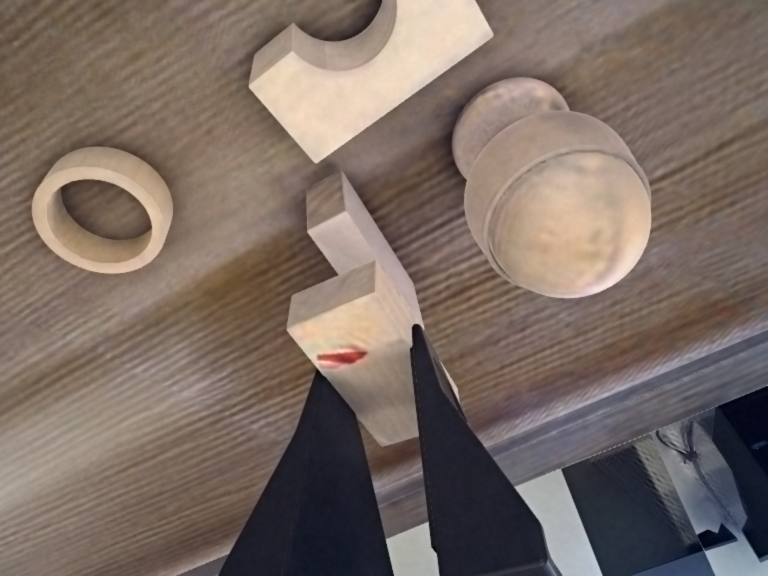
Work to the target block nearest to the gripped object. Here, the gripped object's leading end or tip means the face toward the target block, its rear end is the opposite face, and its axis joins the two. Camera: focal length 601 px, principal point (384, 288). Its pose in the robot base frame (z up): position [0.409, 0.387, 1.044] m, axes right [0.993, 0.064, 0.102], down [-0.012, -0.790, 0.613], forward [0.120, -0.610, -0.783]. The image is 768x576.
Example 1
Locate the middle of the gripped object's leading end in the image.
(378, 343)
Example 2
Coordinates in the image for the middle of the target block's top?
(370, 284)
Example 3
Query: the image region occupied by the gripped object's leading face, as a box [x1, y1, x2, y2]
[287, 258, 458, 411]
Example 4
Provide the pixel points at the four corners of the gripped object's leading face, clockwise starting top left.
(287, 293), (376, 258), (458, 387), (380, 411)
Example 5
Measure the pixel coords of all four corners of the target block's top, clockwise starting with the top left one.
(305, 232), (347, 210), (426, 330), (389, 347)
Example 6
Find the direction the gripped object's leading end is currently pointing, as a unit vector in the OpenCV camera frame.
[0.00, -0.64, 0.77]
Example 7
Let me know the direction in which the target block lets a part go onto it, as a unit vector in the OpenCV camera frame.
[-0.10, -0.61, 0.78]
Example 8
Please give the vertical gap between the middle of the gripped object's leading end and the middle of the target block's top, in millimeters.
28.0 mm
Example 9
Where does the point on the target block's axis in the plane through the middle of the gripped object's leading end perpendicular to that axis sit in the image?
(378, 339)
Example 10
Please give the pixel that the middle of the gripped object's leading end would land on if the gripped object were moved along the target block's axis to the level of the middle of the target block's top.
(371, 288)
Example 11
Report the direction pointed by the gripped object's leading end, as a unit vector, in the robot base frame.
[0.10, 0.04, -0.99]
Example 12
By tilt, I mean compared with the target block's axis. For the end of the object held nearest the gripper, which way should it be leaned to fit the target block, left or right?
right
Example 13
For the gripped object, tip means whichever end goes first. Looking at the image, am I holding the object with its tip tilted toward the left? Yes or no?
No
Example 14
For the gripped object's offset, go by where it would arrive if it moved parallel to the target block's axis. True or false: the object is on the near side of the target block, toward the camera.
False
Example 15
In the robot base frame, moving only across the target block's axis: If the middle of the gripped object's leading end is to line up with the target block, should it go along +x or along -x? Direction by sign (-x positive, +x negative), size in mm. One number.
0.4
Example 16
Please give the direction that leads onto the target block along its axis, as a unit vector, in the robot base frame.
[0.00, 0.00, -1.00]
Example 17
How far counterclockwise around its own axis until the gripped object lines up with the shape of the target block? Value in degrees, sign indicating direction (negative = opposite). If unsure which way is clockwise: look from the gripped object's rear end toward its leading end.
1
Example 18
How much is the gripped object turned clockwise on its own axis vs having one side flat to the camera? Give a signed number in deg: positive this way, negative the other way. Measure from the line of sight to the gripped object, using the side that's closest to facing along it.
-27
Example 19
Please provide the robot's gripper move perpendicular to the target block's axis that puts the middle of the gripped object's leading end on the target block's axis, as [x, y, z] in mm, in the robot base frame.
[-0.4, 1.8, 0.0]
